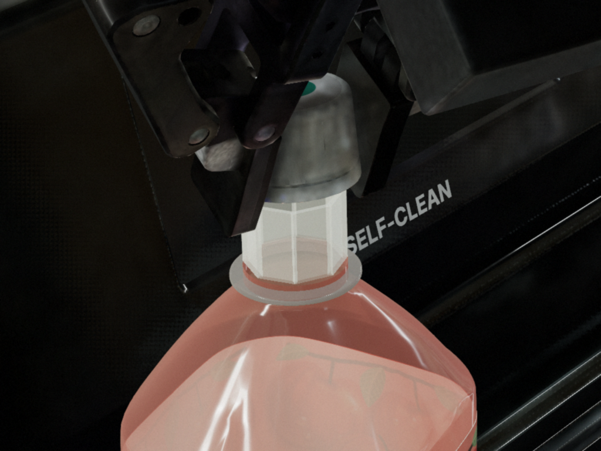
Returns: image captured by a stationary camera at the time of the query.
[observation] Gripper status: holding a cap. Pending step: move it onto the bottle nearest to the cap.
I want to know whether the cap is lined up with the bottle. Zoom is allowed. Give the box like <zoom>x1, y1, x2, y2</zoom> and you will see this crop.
<zoom>190, 50, 380, 240</zoom>
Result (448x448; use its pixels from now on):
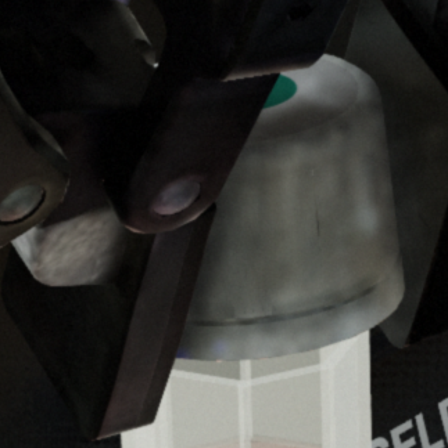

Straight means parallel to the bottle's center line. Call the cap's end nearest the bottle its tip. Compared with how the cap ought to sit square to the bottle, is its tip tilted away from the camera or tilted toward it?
Toward it

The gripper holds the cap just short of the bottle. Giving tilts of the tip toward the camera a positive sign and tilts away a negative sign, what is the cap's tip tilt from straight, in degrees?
+3.3°

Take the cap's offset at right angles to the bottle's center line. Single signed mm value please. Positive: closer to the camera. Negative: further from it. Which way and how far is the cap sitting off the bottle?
2

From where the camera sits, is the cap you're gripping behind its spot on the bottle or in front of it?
In front

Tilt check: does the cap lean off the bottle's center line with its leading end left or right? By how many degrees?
Right, 2.9°

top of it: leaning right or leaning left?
left

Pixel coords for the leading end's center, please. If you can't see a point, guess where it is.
(252,303)

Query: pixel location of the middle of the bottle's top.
(243,327)

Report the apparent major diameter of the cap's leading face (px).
304 px

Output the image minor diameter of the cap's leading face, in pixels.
117 px

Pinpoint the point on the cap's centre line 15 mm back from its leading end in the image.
(239,170)

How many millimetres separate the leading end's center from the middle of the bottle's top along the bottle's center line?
4 mm

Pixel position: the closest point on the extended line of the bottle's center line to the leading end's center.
(242,296)

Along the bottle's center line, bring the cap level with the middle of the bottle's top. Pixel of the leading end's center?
(254,334)
